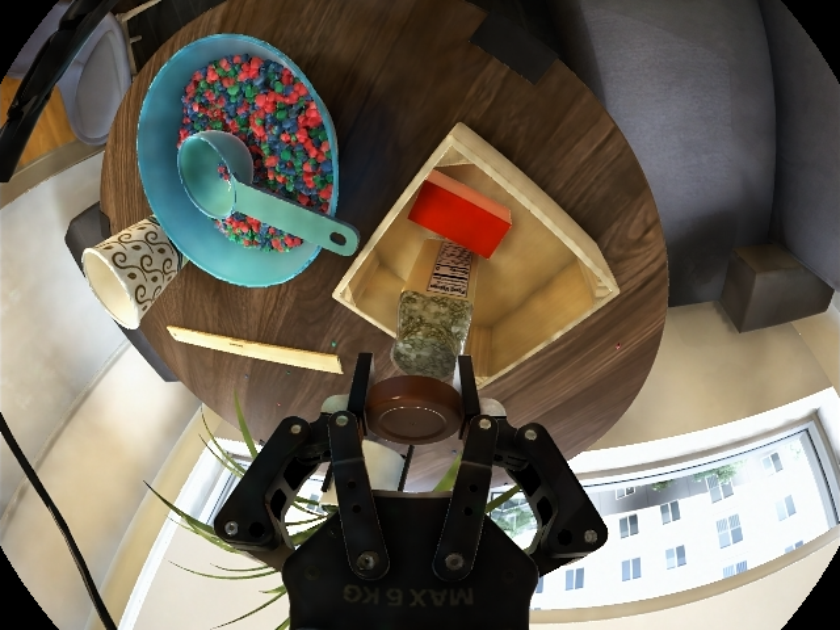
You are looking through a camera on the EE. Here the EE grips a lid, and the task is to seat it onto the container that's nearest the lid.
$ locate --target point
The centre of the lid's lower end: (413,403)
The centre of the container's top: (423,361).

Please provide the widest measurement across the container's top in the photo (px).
69

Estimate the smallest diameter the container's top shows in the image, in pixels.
45

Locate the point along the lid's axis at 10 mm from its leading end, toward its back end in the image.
(412,421)

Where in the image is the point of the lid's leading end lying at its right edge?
(460,408)

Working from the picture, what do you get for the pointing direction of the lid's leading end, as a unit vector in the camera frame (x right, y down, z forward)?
[0.03, -0.66, 0.75]

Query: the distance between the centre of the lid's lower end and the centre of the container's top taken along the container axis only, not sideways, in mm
28.6

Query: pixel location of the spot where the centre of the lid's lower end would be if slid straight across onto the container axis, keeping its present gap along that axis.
(412,405)

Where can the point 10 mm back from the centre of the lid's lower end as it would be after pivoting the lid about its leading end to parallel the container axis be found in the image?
(409,421)

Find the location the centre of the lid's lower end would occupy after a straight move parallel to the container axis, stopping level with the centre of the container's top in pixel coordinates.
(425,359)

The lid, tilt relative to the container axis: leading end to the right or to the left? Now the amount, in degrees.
10° left

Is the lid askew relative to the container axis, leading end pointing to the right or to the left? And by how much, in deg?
10° left

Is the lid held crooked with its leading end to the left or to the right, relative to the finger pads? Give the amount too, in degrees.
2° right

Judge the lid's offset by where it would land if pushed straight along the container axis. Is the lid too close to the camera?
Yes.
